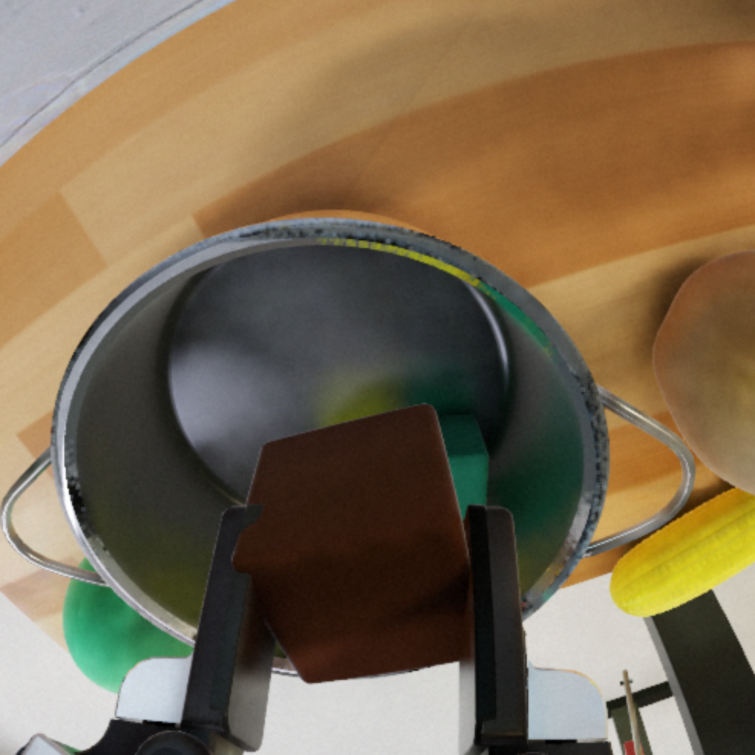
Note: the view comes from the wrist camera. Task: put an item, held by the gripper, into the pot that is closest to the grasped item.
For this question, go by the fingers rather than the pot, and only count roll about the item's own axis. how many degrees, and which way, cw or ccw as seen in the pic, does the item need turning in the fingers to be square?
13° cw
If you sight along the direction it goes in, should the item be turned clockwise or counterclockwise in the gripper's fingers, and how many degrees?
Clockwise, 13 degrees
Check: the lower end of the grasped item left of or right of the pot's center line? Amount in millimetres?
8.8 mm right
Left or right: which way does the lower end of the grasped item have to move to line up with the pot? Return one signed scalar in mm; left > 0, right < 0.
8.8
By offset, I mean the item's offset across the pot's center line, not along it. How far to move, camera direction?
10.3 mm away from the camera.
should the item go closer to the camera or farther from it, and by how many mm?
farther from the camera, 10.3 mm
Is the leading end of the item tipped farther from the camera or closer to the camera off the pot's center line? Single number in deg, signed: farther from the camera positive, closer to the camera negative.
1
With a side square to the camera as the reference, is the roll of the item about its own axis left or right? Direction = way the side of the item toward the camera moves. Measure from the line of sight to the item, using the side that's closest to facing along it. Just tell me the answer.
left
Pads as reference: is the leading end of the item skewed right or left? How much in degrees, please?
4° left
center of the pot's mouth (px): (324, 522)
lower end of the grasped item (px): (367, 489)
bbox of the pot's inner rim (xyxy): [66, 242, 593, 674]
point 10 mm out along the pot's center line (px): (322, 554)
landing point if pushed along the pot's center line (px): (366, 487)
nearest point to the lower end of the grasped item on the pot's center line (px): (324, 524)
